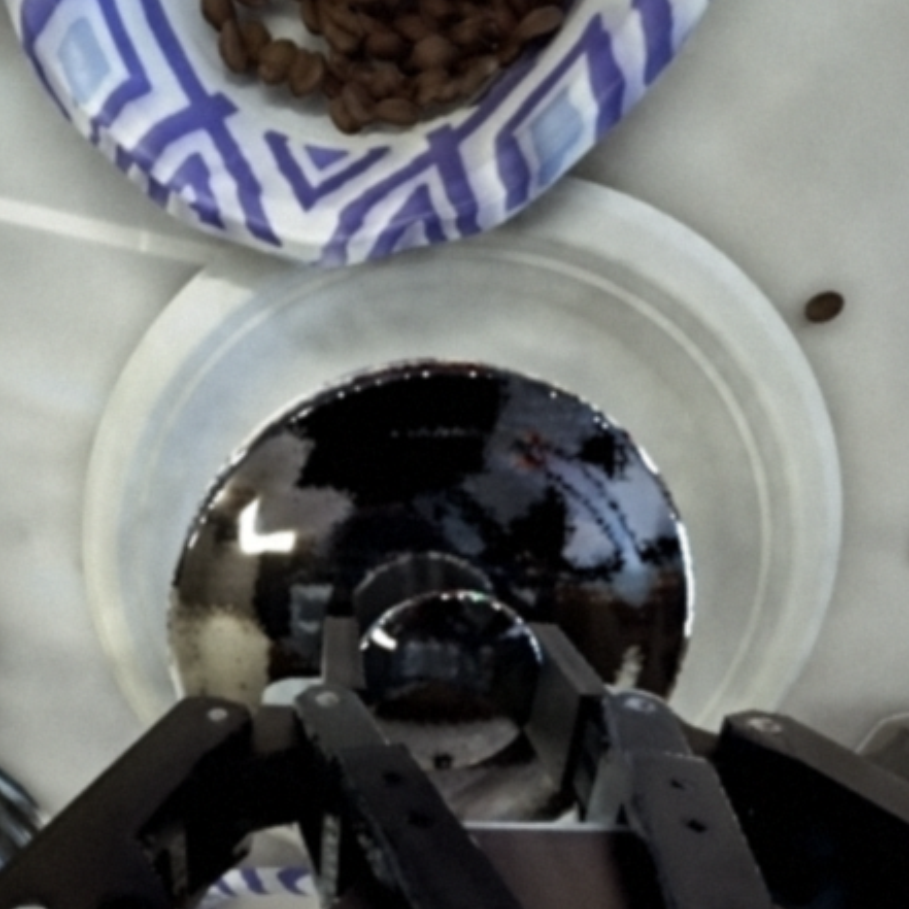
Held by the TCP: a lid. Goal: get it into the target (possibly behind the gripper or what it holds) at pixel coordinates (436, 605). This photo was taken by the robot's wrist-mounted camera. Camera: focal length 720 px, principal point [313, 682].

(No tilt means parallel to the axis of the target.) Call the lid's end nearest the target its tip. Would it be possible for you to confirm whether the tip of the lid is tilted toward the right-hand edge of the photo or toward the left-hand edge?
It is tilted toward the left-hand edge.
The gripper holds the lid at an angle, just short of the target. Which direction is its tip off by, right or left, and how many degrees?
Left, 9 degrees
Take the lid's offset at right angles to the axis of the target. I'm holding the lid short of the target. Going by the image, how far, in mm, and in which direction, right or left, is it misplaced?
5 mm, left
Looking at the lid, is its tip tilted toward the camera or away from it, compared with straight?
away
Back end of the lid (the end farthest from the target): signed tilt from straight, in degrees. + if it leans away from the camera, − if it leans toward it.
-5°
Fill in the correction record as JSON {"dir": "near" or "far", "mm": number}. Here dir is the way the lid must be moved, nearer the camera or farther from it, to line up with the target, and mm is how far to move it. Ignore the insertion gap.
{"dir": "far", "mm": 9}
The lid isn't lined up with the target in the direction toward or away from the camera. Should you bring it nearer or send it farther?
Farther
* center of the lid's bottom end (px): [419, 624]
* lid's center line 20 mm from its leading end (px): [431, 652]
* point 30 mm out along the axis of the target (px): [436, 649]
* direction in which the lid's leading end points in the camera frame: [-0.01, -0.41, 0.91]
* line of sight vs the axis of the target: 24°
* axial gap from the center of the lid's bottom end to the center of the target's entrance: 33 mm
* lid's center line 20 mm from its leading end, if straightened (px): [417, 659]
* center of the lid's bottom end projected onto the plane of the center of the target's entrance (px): [421, 578]
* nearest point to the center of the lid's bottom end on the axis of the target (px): [436, 655]
